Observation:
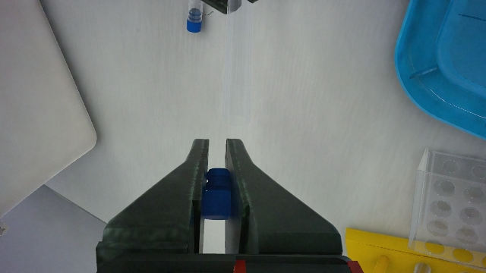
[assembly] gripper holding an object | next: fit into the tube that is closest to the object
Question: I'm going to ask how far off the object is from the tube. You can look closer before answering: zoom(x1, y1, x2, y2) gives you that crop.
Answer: zoom(130, 60, 330, 260)
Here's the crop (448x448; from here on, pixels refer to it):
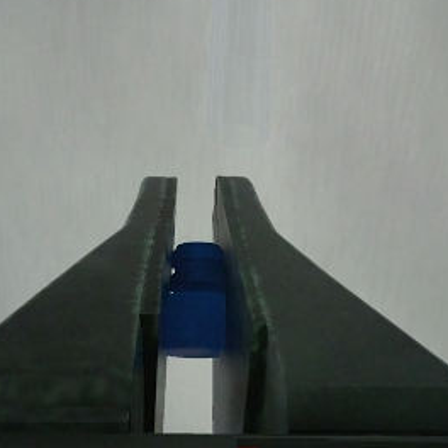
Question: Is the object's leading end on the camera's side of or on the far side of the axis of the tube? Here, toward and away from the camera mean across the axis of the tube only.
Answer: camera's side
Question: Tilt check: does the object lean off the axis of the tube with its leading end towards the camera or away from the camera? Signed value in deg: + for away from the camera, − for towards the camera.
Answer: -2
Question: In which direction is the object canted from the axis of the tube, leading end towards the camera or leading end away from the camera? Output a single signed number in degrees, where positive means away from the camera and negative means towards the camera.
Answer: -2
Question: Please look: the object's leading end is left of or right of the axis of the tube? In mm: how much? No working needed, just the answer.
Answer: 6 mm left
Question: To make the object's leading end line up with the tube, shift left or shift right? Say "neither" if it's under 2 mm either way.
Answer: right
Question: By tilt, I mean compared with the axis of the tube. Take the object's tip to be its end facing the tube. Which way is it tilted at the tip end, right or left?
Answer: left
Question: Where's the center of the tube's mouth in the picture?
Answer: (237, 134)
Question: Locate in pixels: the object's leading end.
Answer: (198, 247)
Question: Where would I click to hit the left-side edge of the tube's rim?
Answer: (209, 133)
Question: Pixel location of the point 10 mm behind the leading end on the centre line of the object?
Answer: (197, 305)
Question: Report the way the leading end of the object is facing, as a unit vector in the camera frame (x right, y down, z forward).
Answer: [0.00, -0.94, 0.34]
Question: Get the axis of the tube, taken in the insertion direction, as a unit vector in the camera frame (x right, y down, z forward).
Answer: [0.03, -0.93, 0.37]
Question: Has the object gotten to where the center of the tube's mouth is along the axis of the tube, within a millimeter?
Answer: no
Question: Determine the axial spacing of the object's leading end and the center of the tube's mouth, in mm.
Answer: 23
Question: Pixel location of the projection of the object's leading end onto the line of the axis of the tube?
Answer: (233, 254)
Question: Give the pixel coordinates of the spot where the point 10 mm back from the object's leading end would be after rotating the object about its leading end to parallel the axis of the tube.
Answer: (195, 305)
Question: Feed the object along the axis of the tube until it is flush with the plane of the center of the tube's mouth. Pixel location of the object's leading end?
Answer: (205, 126)
